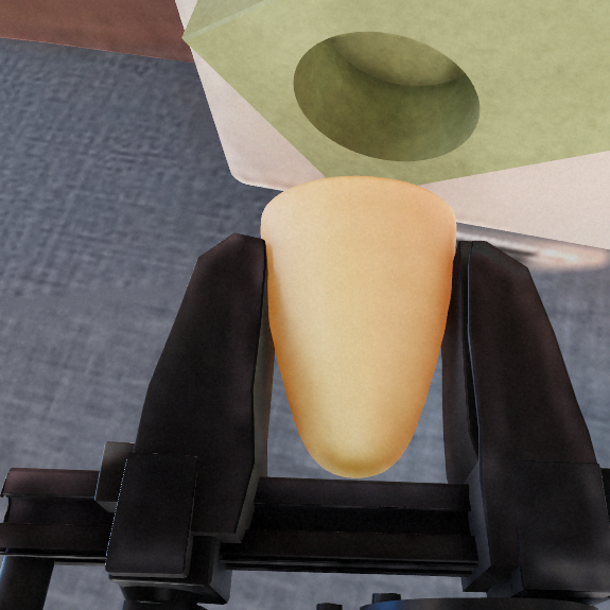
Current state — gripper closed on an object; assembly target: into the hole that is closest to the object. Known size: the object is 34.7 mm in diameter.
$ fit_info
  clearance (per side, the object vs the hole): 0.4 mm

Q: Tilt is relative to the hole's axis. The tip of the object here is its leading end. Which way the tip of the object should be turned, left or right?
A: It should be turned to the right.

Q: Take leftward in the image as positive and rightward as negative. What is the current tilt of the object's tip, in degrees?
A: 12°

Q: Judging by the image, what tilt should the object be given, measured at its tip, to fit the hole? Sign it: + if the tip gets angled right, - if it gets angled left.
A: 12°

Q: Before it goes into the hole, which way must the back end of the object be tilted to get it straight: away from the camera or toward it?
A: The back end must be tilted 2° toward the camera.

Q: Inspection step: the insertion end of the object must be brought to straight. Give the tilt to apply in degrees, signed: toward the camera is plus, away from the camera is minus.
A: -2°

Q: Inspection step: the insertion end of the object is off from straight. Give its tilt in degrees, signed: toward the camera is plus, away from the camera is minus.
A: 2°

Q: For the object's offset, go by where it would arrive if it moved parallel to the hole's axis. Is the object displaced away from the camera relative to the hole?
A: Yes
